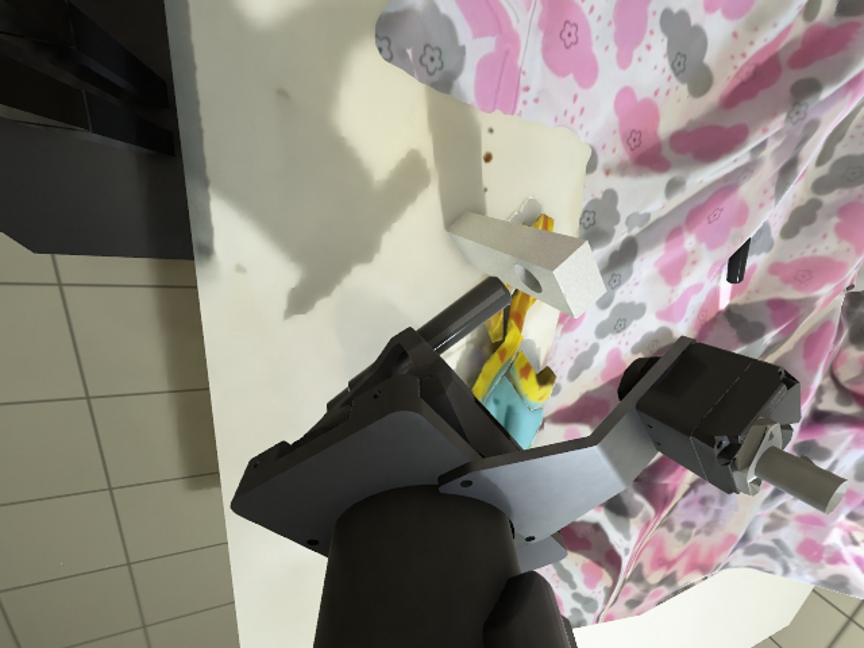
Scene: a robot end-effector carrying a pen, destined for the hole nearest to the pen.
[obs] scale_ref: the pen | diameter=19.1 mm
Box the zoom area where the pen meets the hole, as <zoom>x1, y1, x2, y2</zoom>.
<zoom>390, 230, 540, 380</zoom>
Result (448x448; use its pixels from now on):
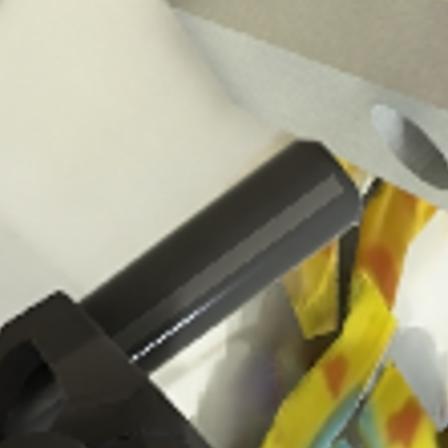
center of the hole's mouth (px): (412, 148)
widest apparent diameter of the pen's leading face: 91 px
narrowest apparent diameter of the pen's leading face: 11 px
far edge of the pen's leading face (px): (336, 175)
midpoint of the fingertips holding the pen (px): (73, 351)
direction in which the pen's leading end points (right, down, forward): [0.80, -0.60, -0.11]
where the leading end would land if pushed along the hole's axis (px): (390, 124)
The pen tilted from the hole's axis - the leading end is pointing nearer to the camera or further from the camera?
nearer
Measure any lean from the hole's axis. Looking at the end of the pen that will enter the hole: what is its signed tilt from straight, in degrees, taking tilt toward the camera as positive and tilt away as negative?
8°
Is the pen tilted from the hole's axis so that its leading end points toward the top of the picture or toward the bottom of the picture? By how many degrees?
down, 6 deg
